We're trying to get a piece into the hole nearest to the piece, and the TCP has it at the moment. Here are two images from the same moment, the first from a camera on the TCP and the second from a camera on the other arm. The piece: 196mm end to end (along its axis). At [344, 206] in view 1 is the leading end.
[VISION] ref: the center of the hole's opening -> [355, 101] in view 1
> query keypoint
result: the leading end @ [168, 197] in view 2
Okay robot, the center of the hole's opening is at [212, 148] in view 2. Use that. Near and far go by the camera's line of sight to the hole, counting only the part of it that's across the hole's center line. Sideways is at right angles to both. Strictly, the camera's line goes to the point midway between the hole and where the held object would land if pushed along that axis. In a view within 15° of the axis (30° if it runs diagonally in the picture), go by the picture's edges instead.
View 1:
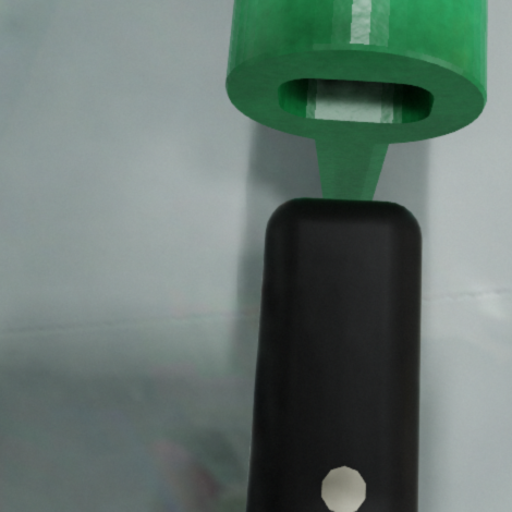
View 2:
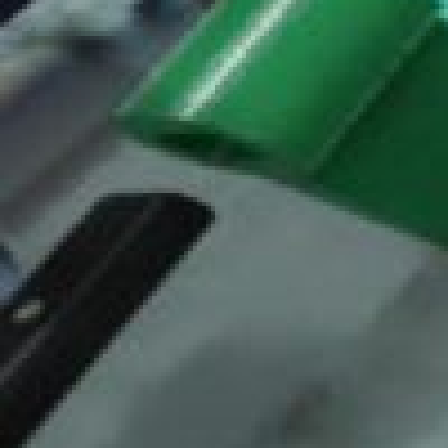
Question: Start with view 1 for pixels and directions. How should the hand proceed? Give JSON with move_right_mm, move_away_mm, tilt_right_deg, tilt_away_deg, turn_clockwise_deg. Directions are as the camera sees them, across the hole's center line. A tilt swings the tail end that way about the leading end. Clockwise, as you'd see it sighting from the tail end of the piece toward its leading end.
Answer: {"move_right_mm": 0.5, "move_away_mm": -0.1, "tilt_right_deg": -1, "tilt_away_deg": 1, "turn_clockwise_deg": 0}
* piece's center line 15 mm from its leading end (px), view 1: [338, 342]
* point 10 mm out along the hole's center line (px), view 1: [350, 185]
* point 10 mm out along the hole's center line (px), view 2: [178, 187]
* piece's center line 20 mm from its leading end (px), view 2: [96, 279]
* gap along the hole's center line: 12 mm
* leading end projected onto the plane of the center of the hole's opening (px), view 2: [210, 148]
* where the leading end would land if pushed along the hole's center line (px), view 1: [350, 101]
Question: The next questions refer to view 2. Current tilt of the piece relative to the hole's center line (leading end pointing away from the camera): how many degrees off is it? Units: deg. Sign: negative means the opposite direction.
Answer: 1
